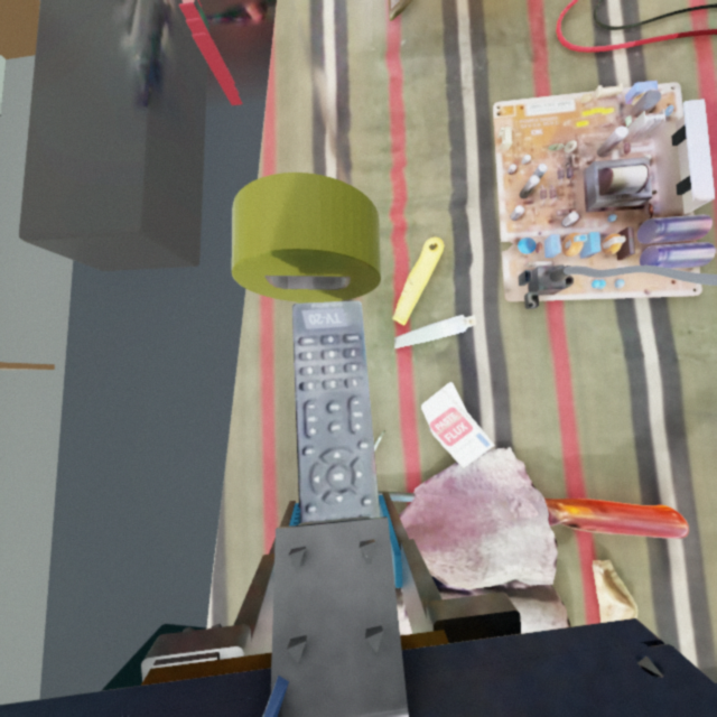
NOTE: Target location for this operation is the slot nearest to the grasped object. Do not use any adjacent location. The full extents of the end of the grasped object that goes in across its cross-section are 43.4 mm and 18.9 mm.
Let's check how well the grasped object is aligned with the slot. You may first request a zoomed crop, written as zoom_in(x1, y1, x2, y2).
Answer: zoom_in(100, 220, 440, 560)
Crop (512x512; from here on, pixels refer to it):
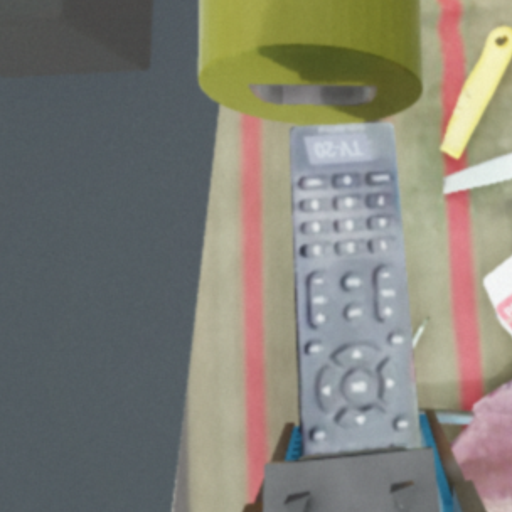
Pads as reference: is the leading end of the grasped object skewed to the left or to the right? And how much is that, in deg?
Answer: 1° left
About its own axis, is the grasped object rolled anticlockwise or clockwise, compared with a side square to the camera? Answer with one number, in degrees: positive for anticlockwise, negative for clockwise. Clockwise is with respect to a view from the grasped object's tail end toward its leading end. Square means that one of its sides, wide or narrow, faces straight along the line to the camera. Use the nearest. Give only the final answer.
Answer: 0
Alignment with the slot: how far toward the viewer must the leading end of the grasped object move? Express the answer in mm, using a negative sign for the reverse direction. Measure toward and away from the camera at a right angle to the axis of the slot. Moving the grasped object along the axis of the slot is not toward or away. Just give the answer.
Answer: -7.3
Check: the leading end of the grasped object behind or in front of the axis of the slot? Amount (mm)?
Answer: 7.3 mm in front
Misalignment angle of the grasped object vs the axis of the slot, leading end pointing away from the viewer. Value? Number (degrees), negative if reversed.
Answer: +3
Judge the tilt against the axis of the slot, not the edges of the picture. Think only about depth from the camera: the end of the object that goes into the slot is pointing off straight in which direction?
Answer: Away from the camera
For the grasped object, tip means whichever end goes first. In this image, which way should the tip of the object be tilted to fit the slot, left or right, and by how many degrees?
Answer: Right, 3 degrees
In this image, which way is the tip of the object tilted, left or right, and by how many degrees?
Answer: Left, 3 degrees
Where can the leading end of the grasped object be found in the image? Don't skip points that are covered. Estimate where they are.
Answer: (342, 130)
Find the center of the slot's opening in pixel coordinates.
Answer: (315, 95)
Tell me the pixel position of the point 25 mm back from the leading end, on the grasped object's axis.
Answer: (345, 187)
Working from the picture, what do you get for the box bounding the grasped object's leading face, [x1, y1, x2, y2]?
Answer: [290, 121, 393, 137]
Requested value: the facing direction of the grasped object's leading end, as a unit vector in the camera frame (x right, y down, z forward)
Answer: [-0.07, -0.99, 0.11]
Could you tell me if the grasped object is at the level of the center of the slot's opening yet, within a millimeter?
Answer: No
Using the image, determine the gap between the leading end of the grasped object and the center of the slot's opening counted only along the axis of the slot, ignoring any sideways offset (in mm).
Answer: 17.6
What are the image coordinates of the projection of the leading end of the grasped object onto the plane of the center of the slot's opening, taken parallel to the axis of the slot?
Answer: (341, 90)
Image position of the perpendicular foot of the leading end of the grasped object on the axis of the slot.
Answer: (316, 134)
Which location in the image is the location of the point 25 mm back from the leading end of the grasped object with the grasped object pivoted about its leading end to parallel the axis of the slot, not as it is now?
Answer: (342, 187)
